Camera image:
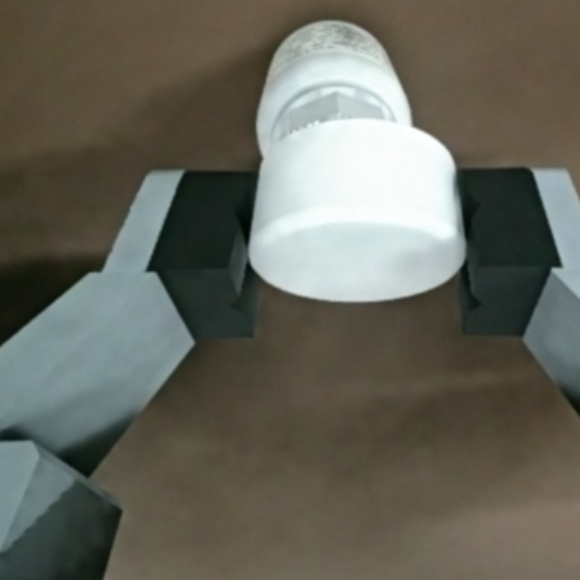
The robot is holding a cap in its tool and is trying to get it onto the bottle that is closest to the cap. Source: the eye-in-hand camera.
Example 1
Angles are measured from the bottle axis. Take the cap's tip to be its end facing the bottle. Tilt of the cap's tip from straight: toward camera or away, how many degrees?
Toward, 27°
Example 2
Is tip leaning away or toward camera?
toward
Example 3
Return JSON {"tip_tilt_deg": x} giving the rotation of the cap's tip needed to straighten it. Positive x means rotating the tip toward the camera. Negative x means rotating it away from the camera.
{"tip_tilt_deg": -27}
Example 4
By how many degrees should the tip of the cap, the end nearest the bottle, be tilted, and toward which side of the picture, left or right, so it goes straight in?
6° to the left
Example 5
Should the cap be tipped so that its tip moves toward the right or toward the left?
Its tip should move toward the left.
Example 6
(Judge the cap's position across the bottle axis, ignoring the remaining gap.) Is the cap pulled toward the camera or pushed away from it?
pulled
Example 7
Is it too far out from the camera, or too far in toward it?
Too far in toward the camera, 6.2 mm.
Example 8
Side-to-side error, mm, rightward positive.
3.1 mm
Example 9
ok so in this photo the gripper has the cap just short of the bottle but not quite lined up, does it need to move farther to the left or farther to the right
farther to the left
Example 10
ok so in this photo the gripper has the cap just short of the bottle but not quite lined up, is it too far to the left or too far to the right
too far to the right
